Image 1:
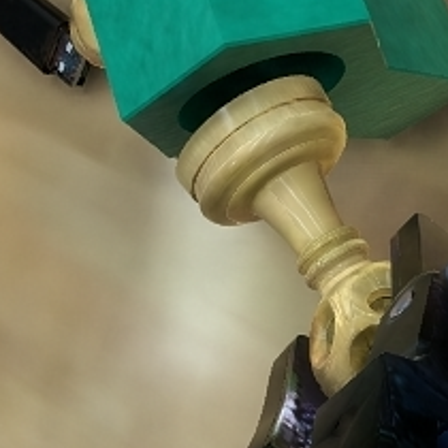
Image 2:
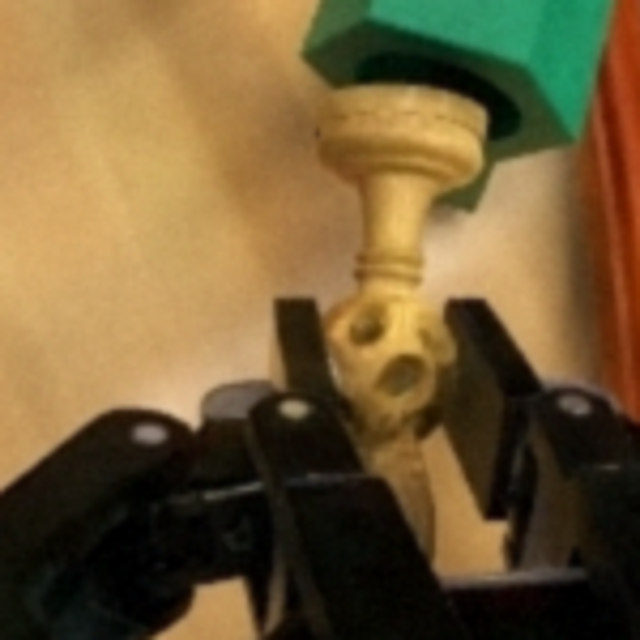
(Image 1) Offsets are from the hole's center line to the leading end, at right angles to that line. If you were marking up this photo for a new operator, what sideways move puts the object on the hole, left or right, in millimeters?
Right, 4.3 mm
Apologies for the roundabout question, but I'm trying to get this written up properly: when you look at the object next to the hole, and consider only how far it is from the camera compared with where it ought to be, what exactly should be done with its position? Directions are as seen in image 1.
Move it closer to the camera
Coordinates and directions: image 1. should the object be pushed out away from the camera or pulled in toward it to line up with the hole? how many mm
pulled in toward the camera, 3.1 mm
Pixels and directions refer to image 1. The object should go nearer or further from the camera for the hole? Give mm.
Nearer, 3.1 mm.
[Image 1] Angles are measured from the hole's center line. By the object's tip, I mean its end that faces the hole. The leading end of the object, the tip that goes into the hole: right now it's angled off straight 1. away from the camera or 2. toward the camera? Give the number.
1
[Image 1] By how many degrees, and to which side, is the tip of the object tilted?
14° to the left
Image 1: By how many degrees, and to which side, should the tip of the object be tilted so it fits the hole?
14° to the right
